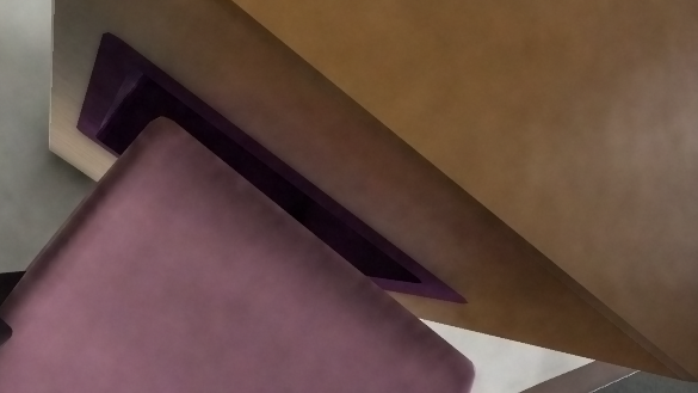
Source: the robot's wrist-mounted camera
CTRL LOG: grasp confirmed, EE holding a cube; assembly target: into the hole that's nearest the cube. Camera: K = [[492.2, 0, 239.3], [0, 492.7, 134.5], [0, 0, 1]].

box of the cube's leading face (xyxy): [91, 106, 483, 364]
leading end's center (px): [243, 257]
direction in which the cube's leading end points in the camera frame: [0.50, -0.73, 0.47]
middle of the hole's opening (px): [226, 195]

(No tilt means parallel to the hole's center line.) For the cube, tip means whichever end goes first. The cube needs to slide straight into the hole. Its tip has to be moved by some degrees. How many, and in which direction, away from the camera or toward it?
7 degrees, toward the camera.

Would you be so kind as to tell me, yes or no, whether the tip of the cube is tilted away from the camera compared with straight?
Yes
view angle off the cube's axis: 74°

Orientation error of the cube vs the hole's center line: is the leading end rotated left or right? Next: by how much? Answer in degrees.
1° right

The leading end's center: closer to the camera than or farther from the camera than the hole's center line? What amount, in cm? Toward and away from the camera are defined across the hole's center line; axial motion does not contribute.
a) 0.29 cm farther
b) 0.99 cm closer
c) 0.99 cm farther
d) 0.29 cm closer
b

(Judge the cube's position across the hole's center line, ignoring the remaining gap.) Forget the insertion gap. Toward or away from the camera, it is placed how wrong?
Too much toward the camera
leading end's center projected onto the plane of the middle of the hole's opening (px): [271, 209]
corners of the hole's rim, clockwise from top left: [131, 64], [427, 284], [274, 262], [94, 137]

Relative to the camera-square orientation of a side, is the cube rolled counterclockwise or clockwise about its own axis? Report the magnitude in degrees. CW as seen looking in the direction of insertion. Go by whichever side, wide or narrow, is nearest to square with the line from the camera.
19° clockwise
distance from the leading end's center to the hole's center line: 1.38 cm
